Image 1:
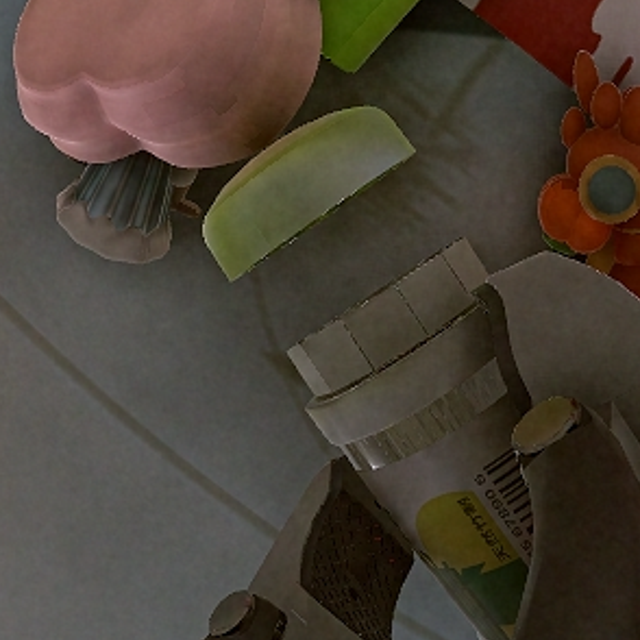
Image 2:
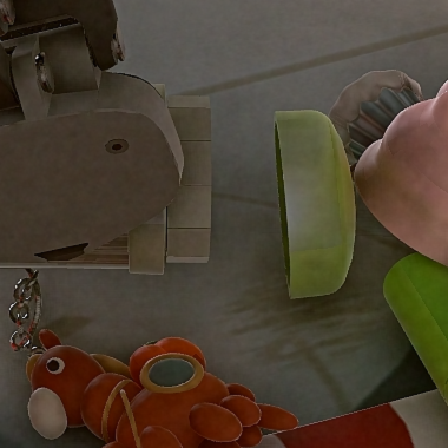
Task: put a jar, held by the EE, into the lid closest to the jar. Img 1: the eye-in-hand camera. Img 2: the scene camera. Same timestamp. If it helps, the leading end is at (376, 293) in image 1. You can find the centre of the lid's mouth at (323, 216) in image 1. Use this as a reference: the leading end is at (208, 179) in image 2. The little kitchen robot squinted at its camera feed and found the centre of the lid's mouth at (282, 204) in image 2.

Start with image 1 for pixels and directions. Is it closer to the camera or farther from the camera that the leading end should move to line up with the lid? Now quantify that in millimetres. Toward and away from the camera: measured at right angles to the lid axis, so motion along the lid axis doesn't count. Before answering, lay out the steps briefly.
Image 1: leading end at (376, 293), lid at (323, 216)
Image 2: leading end at (208, 179), lid at (282, 204)
Let g be the gap along the axis, d the offset away from image 1's camera, and s the offset to the right in image 1
s ≈ -0.2 mm
In image 1 it looks 16.2 mm out along the axis: 1.0 g + 0.02 d = 16.2
In image 2 it looks -7.0 mm across the axis (down is positive): 0.56 d + 0.83 s = -7.0
Solving: g = 16.4 mm, d = -12.2 mm
So: 12.2 mm farther

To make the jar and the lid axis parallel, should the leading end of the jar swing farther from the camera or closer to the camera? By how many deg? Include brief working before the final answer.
Leading end at (376, 293)
30 mm back along its center line: (469, 433)
If it were straight, that would be at (472, 425)
The difference has a component of 5.1 px closer to the camera
At about 1.86 px/mm, that's 5.1 / 1.86 = 2.7 mm
Its back end leans asin(2.7 / 30) = 5° that way, so its leading end points farther from the camera
So: 5° closer

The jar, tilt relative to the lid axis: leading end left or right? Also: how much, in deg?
2° right

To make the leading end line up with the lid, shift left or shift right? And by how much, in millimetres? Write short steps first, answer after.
Leading end at (376, 293), lid at (323, 216)
Gap along the axis ≈ 16.4 mm
Pushed straight in, it lands at (321, 216)
Its miss has a component of 1.1 px left
Scale that way ≈ 5.49 px/mm
Offset = 1.1 / 5.49 = 0.2 mm
So: 0.2 mm right
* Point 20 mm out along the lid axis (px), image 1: (383, 302)
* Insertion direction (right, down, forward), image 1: [-0.57, -0.82, -0.06]
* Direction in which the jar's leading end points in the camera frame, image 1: [-0.55, -0.84, 0.04]
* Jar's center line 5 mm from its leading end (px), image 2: (185, 179)
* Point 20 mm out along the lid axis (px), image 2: (195, 211)
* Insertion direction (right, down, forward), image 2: [1.00, -0.08, -0.04]
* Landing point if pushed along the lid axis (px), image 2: (281, 173)

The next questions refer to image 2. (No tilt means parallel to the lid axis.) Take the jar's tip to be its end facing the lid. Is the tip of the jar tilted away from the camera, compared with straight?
Yes

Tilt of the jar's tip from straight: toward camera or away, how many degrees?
Away, 3°
